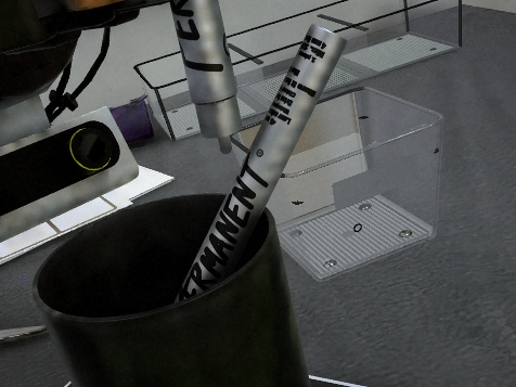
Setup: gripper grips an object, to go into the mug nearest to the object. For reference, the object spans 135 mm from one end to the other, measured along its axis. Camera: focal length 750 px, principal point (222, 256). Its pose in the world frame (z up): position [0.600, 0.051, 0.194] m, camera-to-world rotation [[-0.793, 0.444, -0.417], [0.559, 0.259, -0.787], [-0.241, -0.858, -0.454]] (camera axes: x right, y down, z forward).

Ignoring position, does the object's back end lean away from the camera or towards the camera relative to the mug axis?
Away

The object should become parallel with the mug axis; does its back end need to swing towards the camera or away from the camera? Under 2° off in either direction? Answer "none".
Towards

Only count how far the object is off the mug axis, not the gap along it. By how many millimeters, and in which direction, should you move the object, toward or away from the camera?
6.5 mm away from the camera

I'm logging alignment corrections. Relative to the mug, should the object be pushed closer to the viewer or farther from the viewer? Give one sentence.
It should be pushed farther from the viewer.

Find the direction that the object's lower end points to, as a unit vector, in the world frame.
[0.06, 0.03, -1.00]

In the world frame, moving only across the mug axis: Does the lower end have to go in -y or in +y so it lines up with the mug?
-y

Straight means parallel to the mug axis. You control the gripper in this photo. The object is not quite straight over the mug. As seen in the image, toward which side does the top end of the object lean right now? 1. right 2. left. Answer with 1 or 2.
1

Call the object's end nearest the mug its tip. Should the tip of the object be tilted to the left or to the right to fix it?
The tip should be tilted to the right.

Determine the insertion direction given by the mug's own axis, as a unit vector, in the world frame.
[0.00, 0.00, -1.00]

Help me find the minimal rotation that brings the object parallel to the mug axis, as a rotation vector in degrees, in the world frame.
[-2, 4, 0]
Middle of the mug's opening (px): (152, 248)
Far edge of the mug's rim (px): (145, 204)
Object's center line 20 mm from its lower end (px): (213, 89)
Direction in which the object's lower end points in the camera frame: [0.21, 0.89, 0.40]
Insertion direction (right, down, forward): [0.24, 0.86, 0.45]
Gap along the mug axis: 26.7 mm
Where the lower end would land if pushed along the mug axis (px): (246, 230)
